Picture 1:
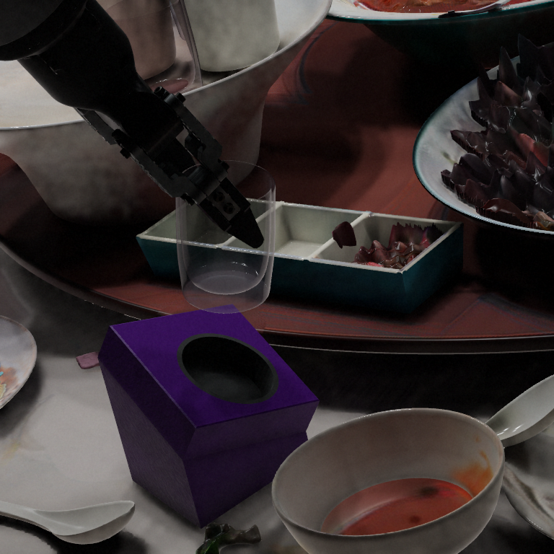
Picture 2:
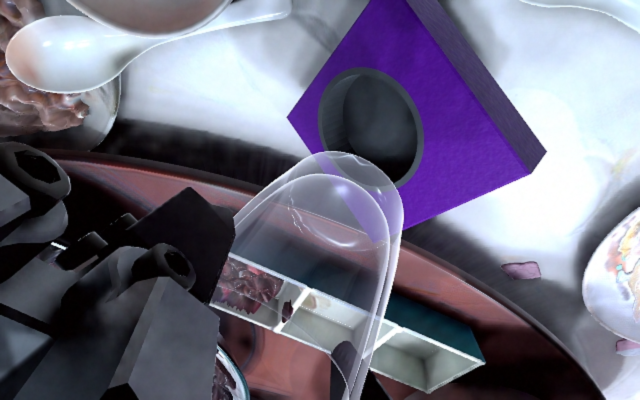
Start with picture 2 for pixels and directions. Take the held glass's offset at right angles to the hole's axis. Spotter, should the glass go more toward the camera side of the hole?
No

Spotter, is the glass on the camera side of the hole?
Yes

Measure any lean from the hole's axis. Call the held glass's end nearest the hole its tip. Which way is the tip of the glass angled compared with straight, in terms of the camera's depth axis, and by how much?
Away from the camera, 14°

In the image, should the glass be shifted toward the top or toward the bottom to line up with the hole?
Toward the top

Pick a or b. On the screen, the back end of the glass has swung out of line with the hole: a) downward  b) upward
a

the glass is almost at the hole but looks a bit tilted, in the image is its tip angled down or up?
its tip is angled up.

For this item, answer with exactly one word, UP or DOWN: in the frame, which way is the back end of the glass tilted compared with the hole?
DOWN
